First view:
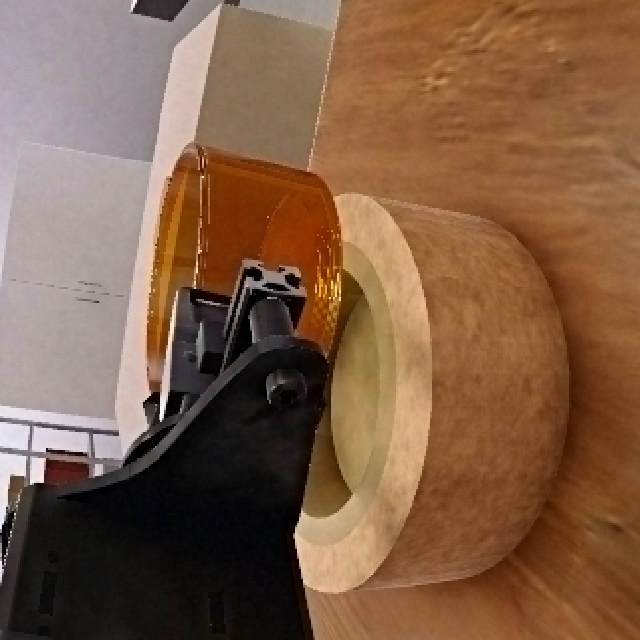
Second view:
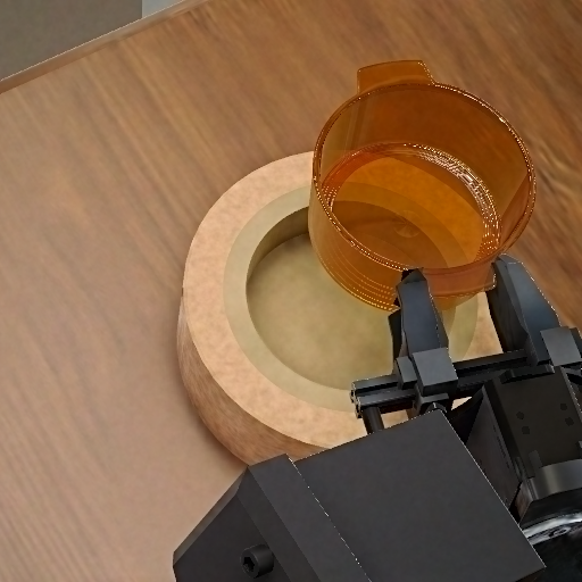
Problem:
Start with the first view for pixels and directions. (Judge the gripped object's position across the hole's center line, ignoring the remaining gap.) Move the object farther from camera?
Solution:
No

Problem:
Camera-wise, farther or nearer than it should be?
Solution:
Farther

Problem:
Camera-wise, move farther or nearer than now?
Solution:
Nearer

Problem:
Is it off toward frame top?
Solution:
Yes
